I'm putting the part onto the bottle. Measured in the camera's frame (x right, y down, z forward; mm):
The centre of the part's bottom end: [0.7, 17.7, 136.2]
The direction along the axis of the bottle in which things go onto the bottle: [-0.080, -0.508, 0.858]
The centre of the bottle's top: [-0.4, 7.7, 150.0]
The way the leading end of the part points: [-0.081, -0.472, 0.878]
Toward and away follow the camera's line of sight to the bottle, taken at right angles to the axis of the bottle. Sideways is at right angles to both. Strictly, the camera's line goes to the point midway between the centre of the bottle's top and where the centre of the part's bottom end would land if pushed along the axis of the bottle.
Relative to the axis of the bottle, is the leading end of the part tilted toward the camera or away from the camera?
away
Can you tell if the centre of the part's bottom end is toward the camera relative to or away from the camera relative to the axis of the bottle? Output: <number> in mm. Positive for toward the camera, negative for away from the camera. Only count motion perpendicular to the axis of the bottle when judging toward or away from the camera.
-1.6
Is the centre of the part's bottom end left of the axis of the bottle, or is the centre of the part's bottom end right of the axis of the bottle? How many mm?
0.5 mm left
